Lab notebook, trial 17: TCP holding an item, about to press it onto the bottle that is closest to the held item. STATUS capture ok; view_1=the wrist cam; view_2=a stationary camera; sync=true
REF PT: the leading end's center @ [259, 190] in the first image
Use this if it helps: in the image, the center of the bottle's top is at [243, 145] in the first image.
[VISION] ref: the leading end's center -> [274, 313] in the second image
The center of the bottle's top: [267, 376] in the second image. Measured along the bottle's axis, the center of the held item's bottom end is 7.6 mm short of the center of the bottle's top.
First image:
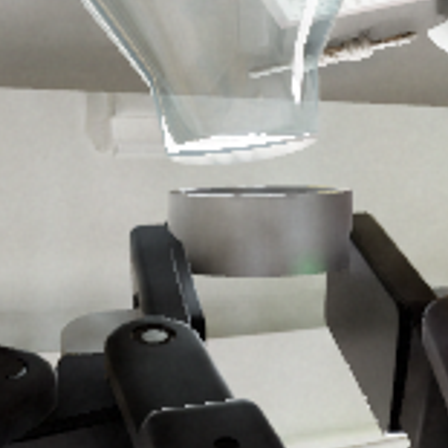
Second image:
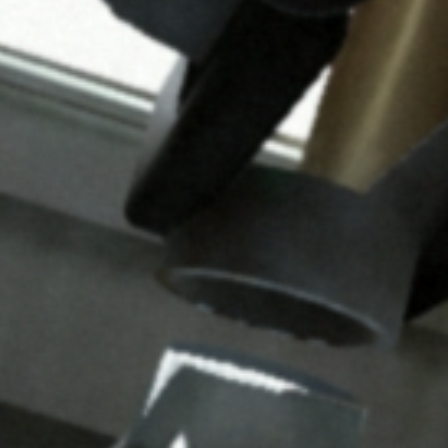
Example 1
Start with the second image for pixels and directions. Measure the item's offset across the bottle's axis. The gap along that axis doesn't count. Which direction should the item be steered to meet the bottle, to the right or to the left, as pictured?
It should be steered to the right.

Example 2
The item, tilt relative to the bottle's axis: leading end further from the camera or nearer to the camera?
nearer

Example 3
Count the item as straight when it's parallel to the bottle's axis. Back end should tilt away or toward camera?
toward

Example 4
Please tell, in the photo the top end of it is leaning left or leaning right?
left

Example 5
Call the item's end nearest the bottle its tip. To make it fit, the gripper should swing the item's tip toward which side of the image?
Left

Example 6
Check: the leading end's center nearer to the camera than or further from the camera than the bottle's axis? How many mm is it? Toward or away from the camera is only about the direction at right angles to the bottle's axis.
nearer, 1 mm
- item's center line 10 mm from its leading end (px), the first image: [260, 252]
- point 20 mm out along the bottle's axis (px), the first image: [259, 268]
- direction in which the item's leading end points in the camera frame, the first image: [-0.02, -1.00, 0.02]
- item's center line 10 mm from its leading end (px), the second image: [297, 235]
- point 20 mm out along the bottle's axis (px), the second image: [318, 217]
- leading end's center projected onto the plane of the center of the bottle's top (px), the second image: [255, 373]
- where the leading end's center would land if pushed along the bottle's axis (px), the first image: [253, 144]

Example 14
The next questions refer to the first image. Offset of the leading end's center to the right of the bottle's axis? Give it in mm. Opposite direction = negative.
+2

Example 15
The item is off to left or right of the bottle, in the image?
Right
